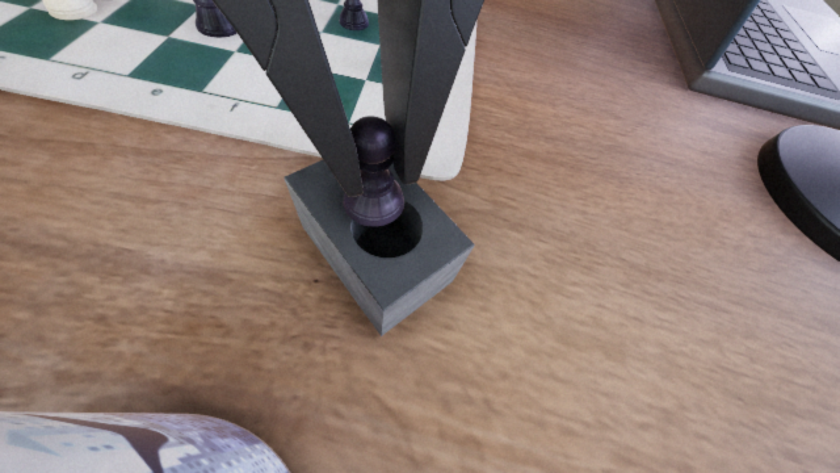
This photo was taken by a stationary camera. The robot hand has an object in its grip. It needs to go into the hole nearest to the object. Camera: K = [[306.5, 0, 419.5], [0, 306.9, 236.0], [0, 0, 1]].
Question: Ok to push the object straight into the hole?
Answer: No. Swing the object's back end 3° nearer to the camera, pivoting on its leading end. Move the object 4.6 mm to the right and 8.4 mm nearer to the camera. Then guide it straight in.
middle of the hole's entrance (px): [387, 225]
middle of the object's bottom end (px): [374, 202]
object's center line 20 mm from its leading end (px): [372, 156]
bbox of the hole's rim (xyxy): [350, 196, 423, 257]
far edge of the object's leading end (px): [375, 179]
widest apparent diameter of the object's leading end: 61 px
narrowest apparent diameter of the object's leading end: 47 px
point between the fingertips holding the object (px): [383, 180]
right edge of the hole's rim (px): [423, 226]
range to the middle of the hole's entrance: 10.0 cm
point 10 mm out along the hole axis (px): [388, 207]
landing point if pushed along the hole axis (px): [374, 203]
